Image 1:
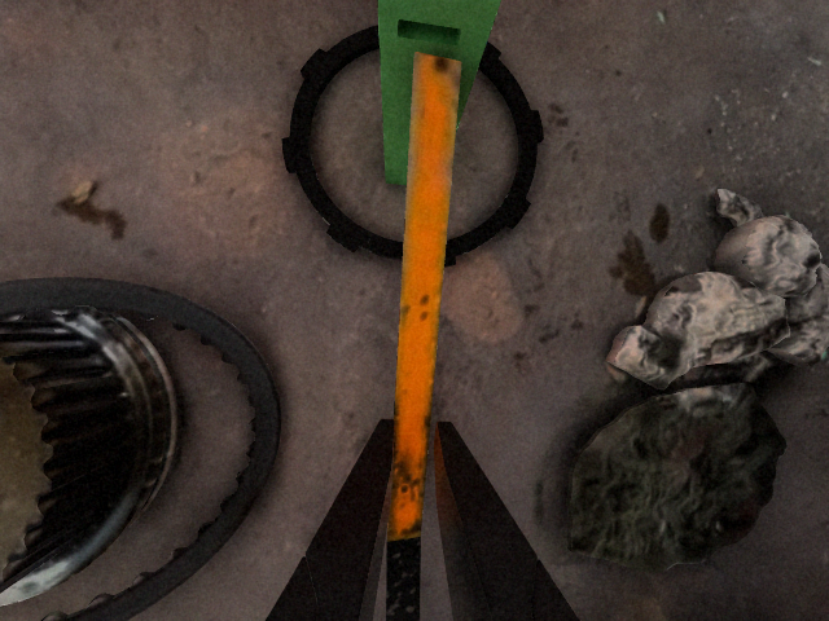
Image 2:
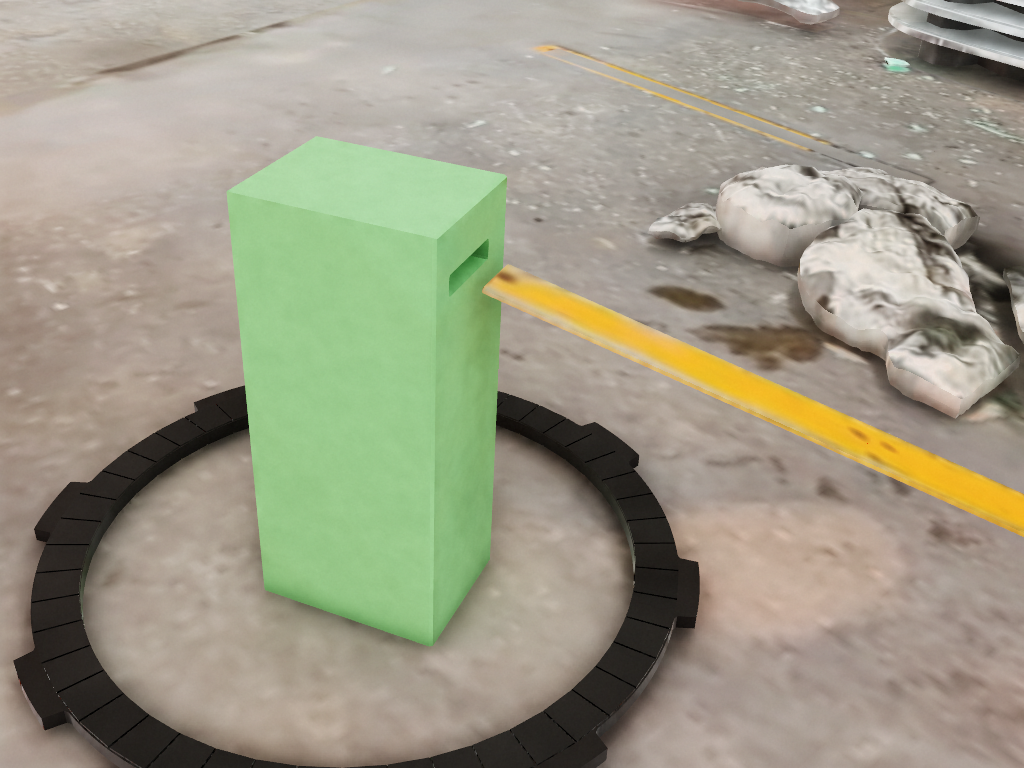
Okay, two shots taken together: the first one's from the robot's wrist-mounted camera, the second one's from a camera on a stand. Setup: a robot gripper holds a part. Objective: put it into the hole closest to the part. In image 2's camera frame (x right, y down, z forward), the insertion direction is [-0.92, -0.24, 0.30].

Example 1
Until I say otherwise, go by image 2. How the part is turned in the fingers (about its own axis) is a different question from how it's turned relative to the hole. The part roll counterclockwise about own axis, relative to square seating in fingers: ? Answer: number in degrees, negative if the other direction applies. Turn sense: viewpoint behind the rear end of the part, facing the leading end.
-9

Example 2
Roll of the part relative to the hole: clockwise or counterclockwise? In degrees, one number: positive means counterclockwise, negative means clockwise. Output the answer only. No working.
-7

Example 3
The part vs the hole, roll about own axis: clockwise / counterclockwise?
clockwise

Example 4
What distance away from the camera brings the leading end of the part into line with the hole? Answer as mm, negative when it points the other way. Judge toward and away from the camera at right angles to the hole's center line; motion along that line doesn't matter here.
-3.5

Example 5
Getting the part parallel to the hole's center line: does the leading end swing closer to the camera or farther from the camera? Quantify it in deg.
8° farther

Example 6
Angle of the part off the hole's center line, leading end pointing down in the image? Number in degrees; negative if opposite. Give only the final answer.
-11
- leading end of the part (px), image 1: [438, 57]
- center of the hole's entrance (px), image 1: [429, 33]
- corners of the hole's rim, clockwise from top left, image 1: [397, 19], [461, 29], [457, 45], [397, 36]
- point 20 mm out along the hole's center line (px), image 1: [423, 118]
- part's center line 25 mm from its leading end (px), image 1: [430, 171]
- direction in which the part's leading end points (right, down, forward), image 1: [0.06, -0.98, -0.18]
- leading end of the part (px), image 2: [494, 277]
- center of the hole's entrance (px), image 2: [469, 266]
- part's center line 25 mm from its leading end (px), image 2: [647, 345]
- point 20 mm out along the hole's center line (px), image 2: [597, 296]
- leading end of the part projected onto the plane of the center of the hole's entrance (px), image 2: [476, 273]
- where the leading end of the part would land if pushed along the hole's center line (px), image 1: [439, 45]
